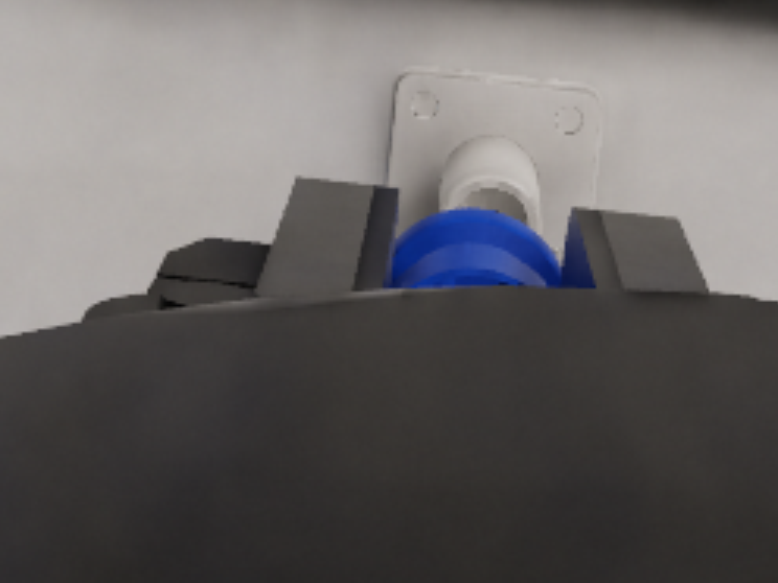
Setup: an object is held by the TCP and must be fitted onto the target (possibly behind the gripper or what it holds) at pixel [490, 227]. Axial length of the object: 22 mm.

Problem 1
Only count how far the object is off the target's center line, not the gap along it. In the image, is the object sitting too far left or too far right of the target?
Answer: Left
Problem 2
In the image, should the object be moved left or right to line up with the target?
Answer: Right
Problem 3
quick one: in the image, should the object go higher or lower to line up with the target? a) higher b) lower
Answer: b
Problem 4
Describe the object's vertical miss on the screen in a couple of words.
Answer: Too far up
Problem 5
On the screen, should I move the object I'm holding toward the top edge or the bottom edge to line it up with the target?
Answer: bottom
